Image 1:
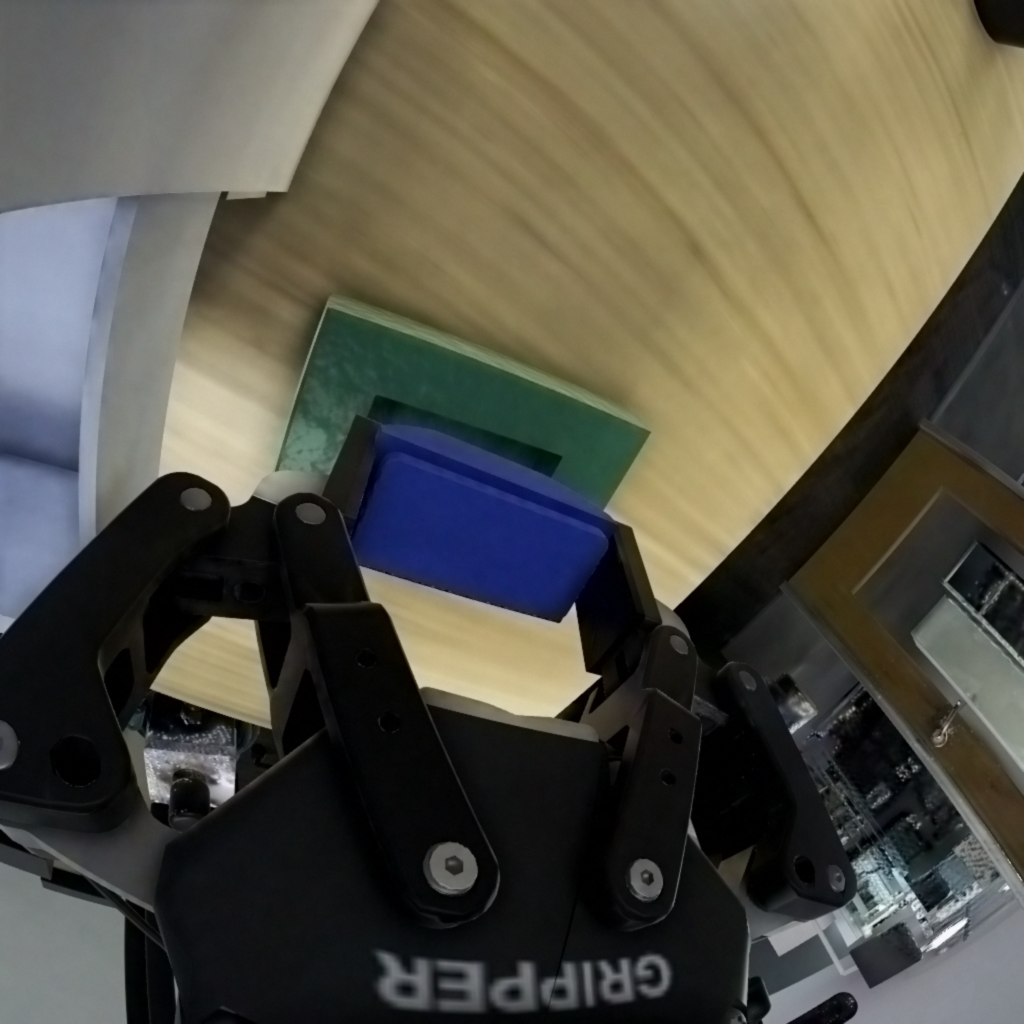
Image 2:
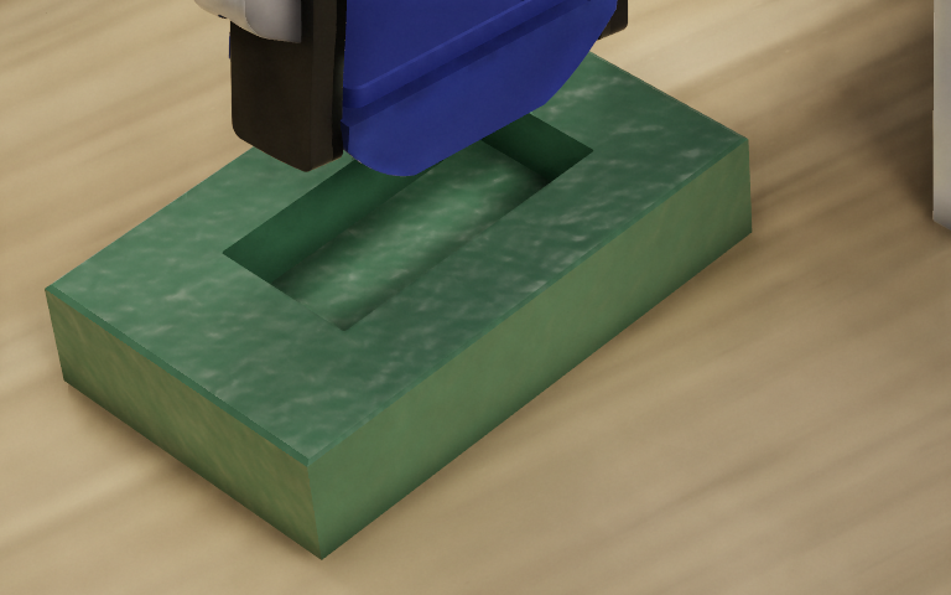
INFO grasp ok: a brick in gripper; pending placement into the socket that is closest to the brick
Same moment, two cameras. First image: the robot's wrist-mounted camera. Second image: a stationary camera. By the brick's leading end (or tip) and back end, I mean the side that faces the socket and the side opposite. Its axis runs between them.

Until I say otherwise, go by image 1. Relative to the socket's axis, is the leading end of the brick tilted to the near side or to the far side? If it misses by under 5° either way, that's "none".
Far side

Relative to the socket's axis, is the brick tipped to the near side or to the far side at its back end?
Near side

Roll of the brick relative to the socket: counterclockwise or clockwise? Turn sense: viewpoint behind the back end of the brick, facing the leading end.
Clockwise

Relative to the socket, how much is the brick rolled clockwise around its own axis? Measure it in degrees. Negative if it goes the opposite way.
3

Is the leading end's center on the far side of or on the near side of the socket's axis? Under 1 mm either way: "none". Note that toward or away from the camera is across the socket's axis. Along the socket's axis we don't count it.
Near side

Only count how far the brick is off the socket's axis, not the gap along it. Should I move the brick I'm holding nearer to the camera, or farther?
I should move it farther.

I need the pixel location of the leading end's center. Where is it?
(467, 506)

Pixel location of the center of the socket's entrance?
(454, 471)

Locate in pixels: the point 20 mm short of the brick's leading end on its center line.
(482, 541)

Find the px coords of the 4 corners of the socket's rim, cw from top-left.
(375, 394), (563, 456), (519, 534), (340, 489)

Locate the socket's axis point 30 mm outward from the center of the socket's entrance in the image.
(475, 527)

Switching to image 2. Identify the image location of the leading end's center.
(420, 92)

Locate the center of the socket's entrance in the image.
(409, 201)

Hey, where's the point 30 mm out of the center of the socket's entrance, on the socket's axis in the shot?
(394, 74)

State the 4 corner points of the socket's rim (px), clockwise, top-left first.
(220, 252), (470, 79), (594, 150), (344, 332)

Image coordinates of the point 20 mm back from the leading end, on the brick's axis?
(426, 6)

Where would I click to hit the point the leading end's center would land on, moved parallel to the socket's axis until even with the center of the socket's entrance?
(432, 200)

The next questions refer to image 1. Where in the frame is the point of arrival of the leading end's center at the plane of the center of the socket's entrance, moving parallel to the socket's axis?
(450, 460)
